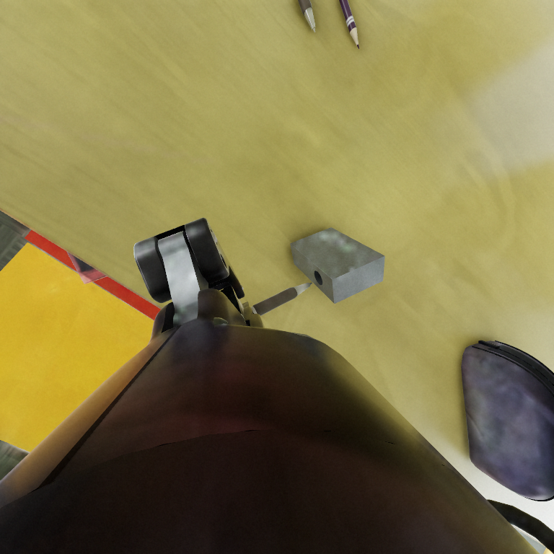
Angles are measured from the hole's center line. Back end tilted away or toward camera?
toward
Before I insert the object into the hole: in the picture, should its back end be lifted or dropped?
Lifted
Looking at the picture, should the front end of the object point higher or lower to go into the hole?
lower
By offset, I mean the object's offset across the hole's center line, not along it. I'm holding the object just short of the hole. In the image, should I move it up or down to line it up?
up
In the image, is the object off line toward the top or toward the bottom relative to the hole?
Toward the bottom
